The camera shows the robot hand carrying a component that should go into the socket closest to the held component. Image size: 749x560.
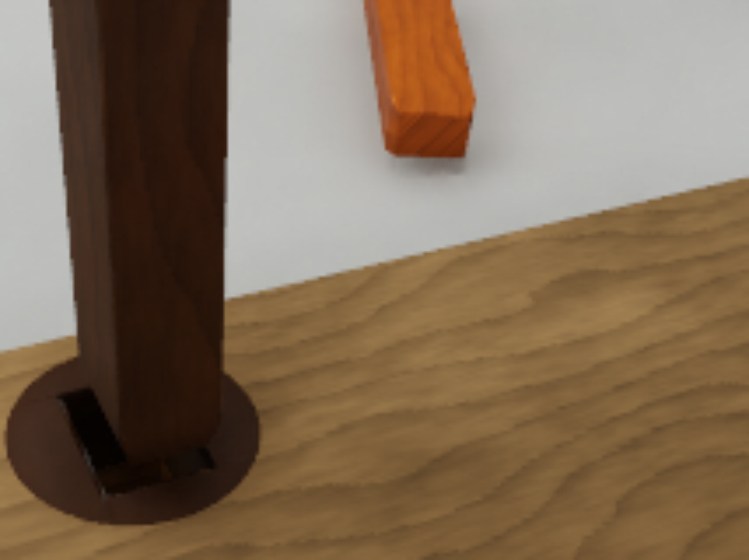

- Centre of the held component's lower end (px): (150, 419)
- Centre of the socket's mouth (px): (133, 430)
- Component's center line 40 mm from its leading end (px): (138, 78)
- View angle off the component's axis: 48°
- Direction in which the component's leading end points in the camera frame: [-0.04, 0.70, 0.71]
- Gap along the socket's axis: 2.3 mm
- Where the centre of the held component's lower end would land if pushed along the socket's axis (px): (150, 434)
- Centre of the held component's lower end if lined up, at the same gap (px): (132, 415)

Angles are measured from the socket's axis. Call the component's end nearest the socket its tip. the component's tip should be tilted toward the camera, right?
no

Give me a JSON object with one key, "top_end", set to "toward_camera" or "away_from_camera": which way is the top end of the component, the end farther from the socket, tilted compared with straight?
{"top_end": "away_from_camera"}

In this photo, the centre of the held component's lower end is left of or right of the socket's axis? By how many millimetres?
Right, 1.8 mm

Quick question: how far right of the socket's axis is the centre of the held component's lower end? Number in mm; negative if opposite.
1.8
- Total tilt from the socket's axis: 2°
